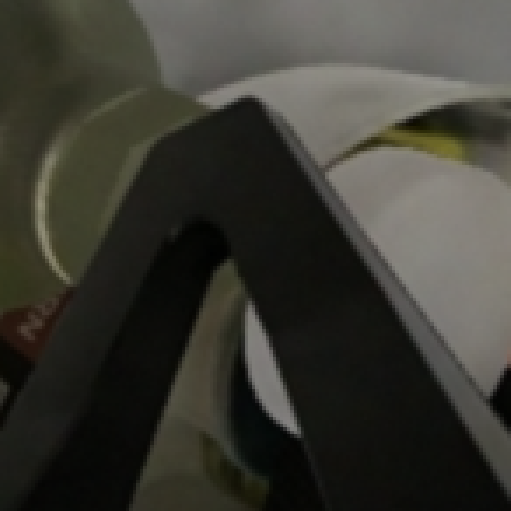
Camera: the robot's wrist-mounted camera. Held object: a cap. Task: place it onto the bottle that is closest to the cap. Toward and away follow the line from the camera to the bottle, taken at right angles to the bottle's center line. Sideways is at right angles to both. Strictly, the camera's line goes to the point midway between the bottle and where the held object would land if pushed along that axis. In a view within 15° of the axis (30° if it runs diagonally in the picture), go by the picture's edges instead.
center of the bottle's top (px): (186, 216)
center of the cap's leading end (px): (355, 291)
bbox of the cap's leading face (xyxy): [238, 144, 453, 431]
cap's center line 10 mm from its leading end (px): (430, 321)
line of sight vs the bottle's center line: 42 deg
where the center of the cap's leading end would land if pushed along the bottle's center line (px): (233, 239)
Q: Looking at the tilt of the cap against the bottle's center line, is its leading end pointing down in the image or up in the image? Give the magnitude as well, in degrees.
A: 0 deg
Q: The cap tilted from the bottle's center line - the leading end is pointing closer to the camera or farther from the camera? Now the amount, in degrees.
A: 0 deg
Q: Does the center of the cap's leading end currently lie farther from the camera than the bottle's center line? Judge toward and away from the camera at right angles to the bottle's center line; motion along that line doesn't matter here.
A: yes
